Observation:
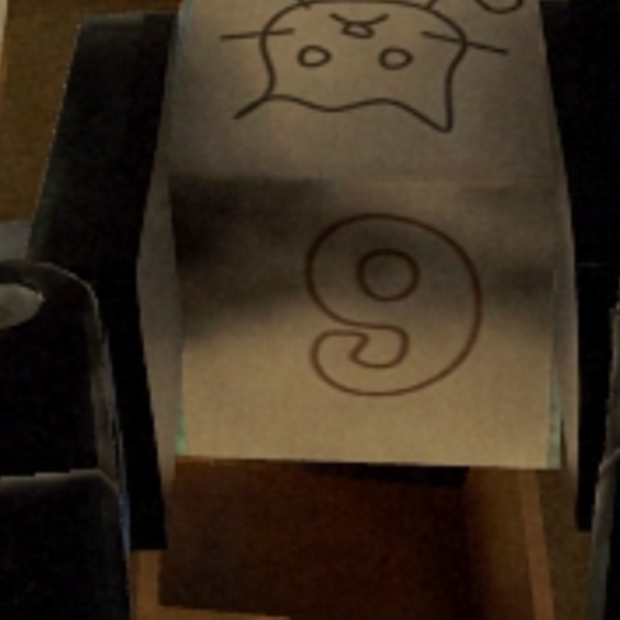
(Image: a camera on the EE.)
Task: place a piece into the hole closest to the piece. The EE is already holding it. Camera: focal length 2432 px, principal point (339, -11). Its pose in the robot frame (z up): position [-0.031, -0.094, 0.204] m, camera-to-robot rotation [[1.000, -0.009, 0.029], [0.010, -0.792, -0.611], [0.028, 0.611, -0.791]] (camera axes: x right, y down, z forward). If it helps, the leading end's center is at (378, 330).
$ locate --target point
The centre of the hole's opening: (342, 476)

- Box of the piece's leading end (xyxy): [174, 204, 561, 474]
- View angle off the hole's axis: 43 degrees
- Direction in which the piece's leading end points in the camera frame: [0.03, 0.80, 0.60]

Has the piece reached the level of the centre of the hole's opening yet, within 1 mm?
No
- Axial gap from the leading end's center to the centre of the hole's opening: 17.7 mm
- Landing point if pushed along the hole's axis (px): (336, 474)
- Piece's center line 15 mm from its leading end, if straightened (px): (416, 195)

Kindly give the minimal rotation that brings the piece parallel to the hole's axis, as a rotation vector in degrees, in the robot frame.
[1, 0, -13]

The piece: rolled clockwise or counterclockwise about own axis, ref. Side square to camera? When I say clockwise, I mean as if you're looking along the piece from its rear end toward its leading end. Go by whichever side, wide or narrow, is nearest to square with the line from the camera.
Clockwise

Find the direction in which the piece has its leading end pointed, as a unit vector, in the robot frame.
[0.04, -1.00, 0.01]

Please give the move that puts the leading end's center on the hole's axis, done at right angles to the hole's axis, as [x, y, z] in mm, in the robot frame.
[0.5, -0.1, 0.1]

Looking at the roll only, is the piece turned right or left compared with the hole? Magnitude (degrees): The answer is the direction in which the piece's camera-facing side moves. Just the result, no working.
6 degrees left

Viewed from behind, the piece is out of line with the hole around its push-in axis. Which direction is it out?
Clockwise

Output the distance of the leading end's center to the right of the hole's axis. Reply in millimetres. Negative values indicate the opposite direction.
-0.5

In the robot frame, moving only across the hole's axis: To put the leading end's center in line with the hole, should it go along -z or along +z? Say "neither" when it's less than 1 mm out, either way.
neither

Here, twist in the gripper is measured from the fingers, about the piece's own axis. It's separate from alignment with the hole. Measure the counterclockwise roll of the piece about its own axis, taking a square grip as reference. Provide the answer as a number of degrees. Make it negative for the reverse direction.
-5

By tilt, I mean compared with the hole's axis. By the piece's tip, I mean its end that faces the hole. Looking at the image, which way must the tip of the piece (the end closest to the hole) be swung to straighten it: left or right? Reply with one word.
left
